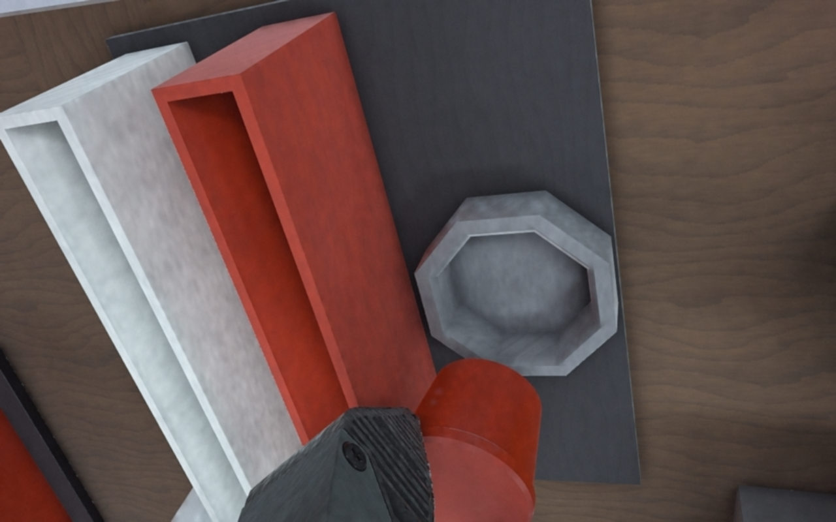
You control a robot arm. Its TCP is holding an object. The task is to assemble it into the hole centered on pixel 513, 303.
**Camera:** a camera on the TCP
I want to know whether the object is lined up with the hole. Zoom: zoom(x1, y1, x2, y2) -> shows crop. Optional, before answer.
zoom(340, 122, 740, 522)
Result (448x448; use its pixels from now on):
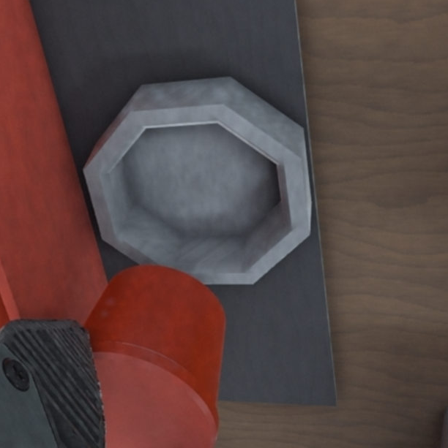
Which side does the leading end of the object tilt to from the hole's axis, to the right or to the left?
Right
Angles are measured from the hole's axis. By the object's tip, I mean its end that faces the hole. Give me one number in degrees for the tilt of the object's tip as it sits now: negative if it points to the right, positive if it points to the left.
-3.1°
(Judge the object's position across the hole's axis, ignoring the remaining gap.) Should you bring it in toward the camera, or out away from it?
In toward the camera
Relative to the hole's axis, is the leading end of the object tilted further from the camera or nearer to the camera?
Nearer
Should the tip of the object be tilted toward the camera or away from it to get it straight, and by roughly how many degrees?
Away from the camera, 3.2°
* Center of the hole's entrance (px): (194, 202)
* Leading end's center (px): (164, 310)
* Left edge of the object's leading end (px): (105, 291)
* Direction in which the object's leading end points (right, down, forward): [0.32, -0.56, 0.77]
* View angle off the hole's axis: 36.5°
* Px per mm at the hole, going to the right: 4.0
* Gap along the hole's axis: 11.3 mm
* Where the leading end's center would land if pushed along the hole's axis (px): (171, 282)
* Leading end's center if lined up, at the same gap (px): (187, 230)
